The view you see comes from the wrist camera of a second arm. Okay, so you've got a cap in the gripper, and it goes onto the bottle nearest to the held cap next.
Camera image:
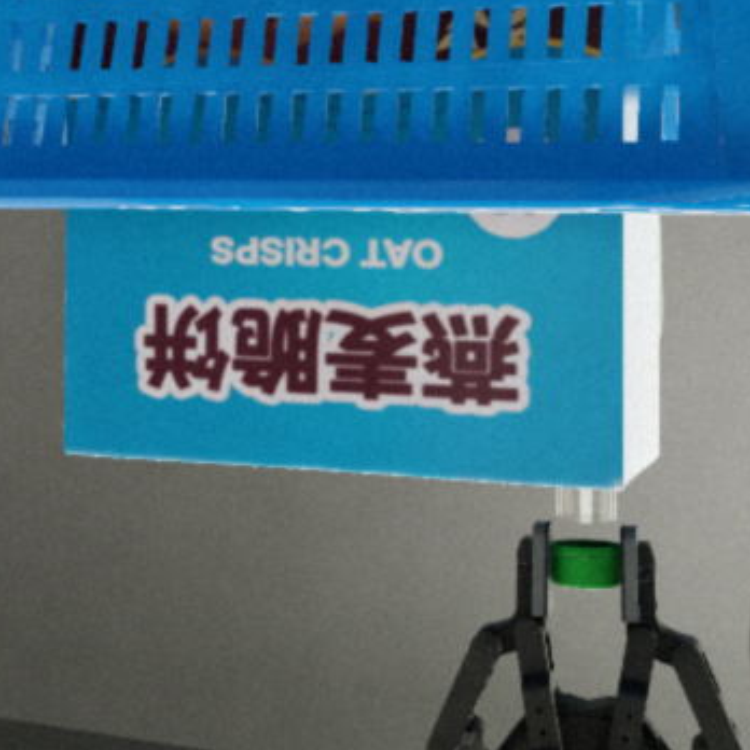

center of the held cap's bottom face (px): [586, 543]
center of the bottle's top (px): [585, 518]
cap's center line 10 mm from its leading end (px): [586, 567]
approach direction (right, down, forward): [0.01, -1.00, 0.03]
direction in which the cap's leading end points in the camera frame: [0.01, -0.99, 0.10]
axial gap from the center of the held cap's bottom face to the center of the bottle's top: 11.1 mm
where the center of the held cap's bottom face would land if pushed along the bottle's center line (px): [586, 517]

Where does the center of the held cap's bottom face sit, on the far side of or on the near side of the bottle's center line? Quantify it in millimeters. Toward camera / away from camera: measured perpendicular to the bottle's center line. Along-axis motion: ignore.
Unclear from this view: probably between 5.0 mm to the near side and 16.0 mm to the far side. A closer look or another angle would help.

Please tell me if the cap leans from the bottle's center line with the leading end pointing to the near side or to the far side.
far side
